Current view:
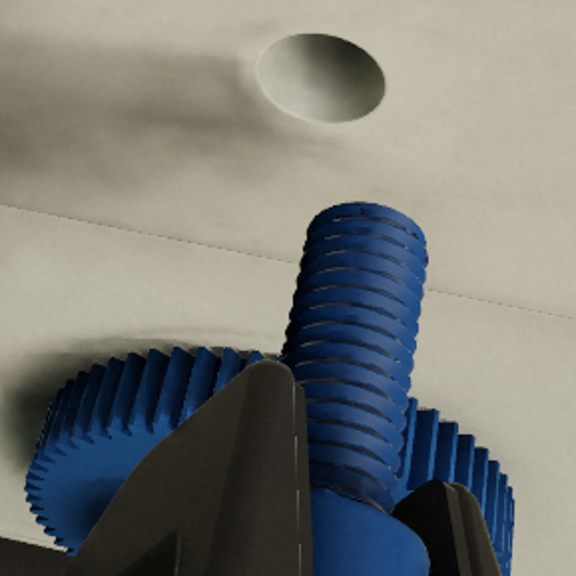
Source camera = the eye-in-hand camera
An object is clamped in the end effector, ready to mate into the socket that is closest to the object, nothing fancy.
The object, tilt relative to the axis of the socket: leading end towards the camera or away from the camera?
Towards
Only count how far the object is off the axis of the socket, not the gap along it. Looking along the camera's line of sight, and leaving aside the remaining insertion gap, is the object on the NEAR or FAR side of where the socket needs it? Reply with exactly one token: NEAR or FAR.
FAR
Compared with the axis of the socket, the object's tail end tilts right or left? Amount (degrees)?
0 degrees
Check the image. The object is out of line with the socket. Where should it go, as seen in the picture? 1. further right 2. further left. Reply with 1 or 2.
2
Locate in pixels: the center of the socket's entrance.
[320, 81]
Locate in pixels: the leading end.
[368, 239]
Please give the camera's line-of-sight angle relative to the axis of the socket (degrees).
47 degrees
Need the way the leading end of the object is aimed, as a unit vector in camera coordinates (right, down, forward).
[0.21, -0.76, 0.62]
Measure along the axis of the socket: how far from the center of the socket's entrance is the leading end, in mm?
11 mm
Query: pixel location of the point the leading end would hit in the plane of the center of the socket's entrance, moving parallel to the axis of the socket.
[388, 119]
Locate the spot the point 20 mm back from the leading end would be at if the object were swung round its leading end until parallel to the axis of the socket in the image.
[320, 523]
